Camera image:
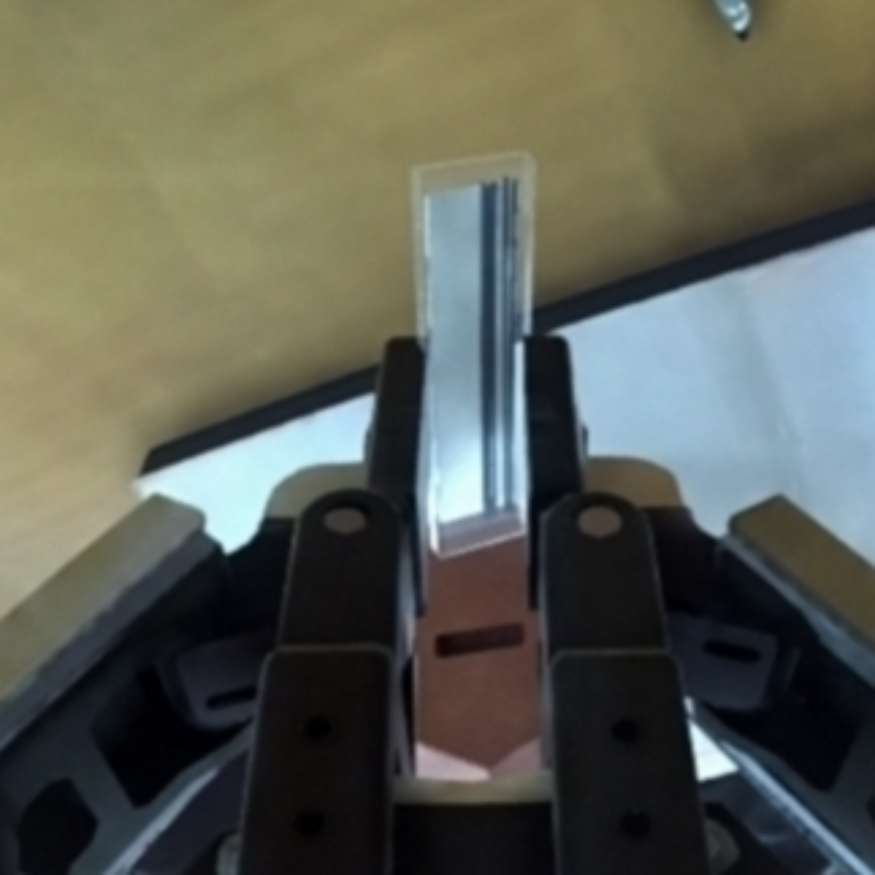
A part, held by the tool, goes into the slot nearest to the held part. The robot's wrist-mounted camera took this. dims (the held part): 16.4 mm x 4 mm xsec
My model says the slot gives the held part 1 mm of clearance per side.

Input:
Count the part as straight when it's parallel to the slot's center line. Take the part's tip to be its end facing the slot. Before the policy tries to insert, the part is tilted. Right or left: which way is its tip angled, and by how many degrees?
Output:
Left, 12 degrees
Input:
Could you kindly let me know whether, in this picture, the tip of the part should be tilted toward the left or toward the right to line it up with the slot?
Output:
The tip should be tilted toward the right.
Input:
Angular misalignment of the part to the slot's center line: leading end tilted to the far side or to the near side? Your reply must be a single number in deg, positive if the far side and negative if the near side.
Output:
-1
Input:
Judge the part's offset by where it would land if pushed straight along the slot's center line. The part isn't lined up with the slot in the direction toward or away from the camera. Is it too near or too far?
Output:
Too near
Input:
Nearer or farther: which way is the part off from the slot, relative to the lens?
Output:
Nearer
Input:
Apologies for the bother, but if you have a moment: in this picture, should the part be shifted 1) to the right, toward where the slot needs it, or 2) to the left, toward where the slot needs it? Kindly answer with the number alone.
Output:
2
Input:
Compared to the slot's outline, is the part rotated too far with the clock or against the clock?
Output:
against
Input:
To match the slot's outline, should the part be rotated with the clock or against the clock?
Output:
with
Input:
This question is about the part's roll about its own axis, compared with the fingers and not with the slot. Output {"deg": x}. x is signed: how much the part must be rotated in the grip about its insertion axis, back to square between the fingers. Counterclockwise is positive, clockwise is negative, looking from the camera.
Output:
{"deg": -23}
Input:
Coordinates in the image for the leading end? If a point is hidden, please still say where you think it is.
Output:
[479, 539]
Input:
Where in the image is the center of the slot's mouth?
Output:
[479, 640]
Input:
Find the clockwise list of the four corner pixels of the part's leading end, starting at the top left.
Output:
[430, 545], [518, 519], [528, 534], [438, 560]
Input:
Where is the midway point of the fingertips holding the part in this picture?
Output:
[476, 392]
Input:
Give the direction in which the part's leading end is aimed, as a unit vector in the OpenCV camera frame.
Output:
[-0.06, 0.80, 0.60]
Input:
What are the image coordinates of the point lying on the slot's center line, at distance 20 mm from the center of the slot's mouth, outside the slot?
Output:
[454, 577]
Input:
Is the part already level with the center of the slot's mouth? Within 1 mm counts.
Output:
no
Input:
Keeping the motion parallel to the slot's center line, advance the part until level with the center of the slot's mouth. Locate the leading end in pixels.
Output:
[517, 651]
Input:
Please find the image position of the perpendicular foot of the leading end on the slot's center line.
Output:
[436, 528]
